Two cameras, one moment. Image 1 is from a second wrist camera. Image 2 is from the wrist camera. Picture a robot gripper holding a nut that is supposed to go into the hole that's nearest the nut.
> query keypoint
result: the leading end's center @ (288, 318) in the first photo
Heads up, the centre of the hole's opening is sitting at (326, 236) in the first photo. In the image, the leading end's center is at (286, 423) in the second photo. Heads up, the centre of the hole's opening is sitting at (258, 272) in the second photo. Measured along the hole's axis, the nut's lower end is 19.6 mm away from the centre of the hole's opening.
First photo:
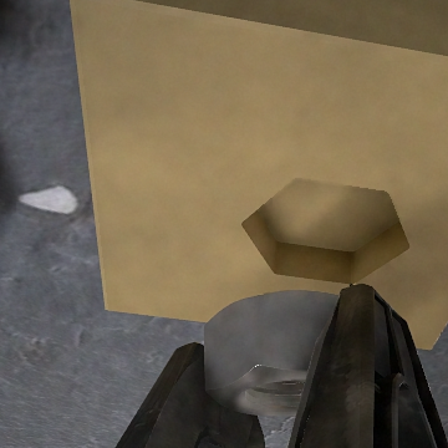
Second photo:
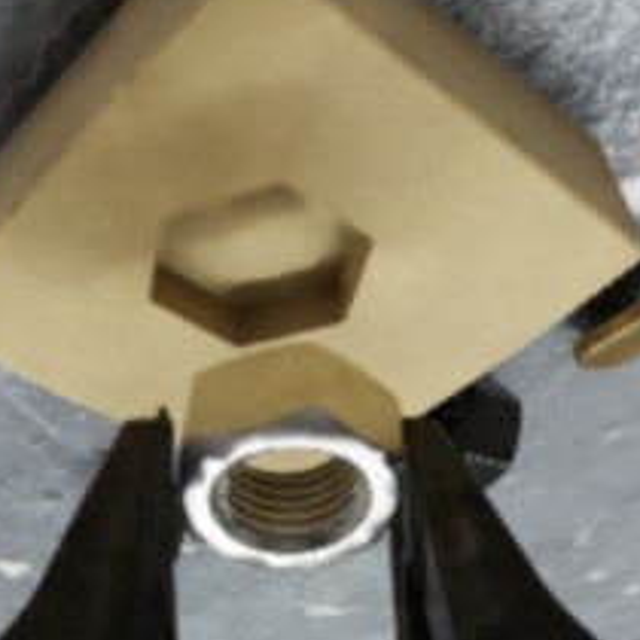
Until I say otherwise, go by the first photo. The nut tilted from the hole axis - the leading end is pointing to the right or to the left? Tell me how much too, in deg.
Left, 7°
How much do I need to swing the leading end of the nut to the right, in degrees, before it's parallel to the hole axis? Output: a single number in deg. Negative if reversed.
7
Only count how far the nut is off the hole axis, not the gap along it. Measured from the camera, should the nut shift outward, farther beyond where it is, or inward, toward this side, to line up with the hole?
Outward
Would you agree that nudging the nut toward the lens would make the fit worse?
Yes
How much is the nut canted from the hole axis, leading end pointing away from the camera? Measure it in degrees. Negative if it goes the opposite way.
-11
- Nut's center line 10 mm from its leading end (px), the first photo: (292, 378)
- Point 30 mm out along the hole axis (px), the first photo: (321, 387)
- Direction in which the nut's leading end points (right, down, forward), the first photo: [-0.07, -0.94, 0.34]
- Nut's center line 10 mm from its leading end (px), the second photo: (289, 483)
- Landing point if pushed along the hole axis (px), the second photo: (282, 302)
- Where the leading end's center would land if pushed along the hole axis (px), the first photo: (295, 222)
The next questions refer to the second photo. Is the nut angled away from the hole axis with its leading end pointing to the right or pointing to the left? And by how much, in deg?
0°
